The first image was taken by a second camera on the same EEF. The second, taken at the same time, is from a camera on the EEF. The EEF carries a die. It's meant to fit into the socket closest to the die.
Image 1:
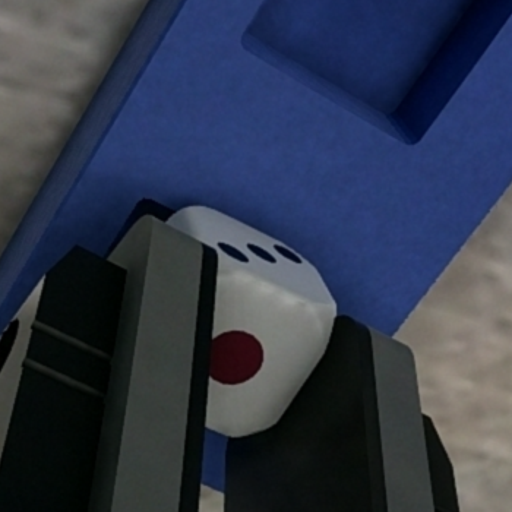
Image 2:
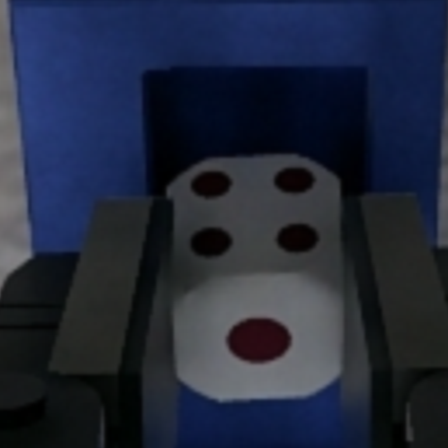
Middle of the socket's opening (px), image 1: (178, 320)
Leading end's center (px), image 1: (209, 286)
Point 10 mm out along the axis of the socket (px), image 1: (187, 368)
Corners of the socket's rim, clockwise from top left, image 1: (142, 193), (316, 284), (209, 431), (41, 355)
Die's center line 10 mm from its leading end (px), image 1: (223, 328)
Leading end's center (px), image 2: (256, 216)
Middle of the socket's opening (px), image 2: (259, 162)
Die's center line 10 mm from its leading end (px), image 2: (257, 291)
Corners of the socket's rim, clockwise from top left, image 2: (140, 68), (375, 64), (370, 249), (150, 253)
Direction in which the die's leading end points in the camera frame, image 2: [-0.03, -0.55, 0.83]
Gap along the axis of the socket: 1 mm
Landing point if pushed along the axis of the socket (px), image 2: (255, 208)
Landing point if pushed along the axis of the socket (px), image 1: (208, 281)

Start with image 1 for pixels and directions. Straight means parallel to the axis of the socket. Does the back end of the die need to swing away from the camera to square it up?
Yes

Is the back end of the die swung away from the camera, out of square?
No

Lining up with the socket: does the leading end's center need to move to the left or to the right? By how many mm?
4 mm left

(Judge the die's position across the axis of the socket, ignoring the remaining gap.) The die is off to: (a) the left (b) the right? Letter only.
b

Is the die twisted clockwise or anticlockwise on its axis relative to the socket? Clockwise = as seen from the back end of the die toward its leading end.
Anticlockwise

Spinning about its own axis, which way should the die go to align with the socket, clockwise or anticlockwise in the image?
It should go clockwise.

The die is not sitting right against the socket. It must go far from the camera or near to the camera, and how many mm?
Far from the camera, by 4 mm.

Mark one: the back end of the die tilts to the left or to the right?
right
